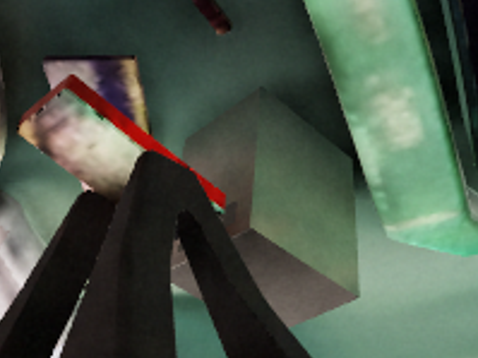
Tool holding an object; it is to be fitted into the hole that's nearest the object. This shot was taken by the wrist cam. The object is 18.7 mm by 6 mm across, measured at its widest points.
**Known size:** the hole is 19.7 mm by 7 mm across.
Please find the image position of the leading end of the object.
[197, 220]
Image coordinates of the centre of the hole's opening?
[206, 227]
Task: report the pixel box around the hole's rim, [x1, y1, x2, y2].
[177, 199, 237, 252]
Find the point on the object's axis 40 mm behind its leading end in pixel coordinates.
[67, 122]
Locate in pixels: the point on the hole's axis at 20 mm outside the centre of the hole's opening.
[144, 185]
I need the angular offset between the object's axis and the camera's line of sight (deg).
60 deg
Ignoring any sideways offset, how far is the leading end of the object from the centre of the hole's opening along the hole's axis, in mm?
4.1 mm
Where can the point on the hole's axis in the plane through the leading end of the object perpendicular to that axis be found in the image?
[194, 219]
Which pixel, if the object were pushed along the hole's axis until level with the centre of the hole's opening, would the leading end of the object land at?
[210, 228]
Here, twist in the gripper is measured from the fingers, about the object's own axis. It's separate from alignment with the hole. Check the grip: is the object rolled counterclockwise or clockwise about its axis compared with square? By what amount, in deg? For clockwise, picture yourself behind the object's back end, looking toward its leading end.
0 deg
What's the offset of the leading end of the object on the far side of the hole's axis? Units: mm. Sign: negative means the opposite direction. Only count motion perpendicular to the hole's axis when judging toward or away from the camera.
-1.7
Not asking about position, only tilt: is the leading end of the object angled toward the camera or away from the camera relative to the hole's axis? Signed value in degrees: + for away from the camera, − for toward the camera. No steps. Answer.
1
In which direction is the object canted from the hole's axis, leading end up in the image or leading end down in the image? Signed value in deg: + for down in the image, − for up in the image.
2
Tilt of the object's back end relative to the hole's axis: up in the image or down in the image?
Up
